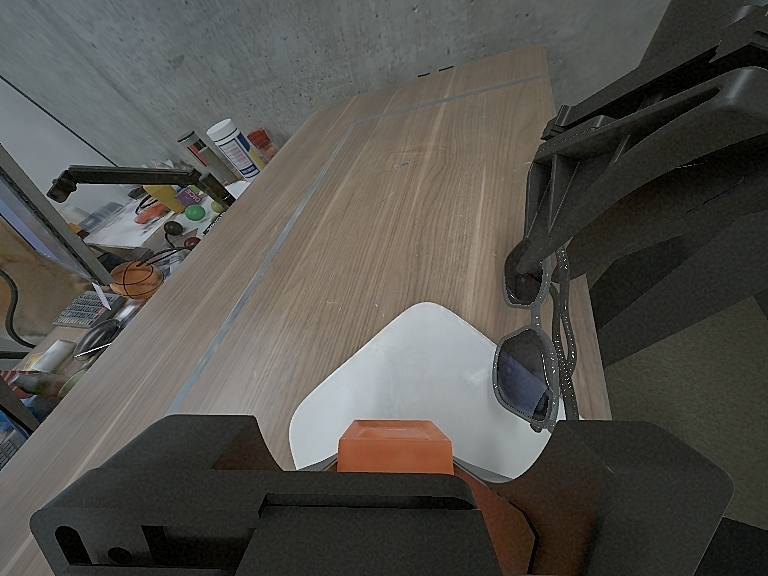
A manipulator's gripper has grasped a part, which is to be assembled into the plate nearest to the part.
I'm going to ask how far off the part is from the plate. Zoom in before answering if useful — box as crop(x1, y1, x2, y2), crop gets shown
crop(220, 116, 680, 576)
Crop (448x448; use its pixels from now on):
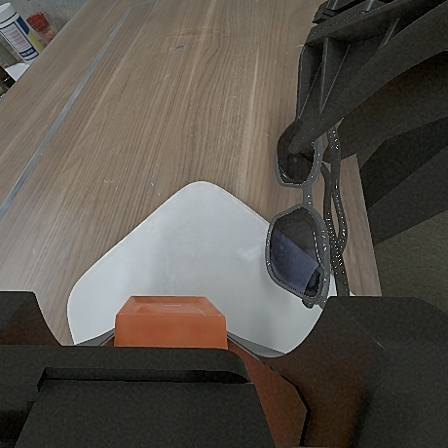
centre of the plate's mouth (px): (198, 317)
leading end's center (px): (168, 341)
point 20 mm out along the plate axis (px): (194, 317)
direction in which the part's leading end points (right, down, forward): [0.02, 0.37, 0.93]
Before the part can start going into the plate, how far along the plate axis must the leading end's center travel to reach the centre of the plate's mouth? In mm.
Hard to tell from nearly end-on: probably 31 to 55 mm. A look from the side would settle it.
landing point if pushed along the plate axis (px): (182, 335)
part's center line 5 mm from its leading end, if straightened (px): (166, 342)
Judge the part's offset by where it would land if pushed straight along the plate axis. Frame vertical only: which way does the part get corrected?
Toward the top
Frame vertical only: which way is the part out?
Toward the bottom
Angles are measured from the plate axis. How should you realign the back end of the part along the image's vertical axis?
Tilt it up
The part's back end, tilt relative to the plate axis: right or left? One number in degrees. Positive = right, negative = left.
16
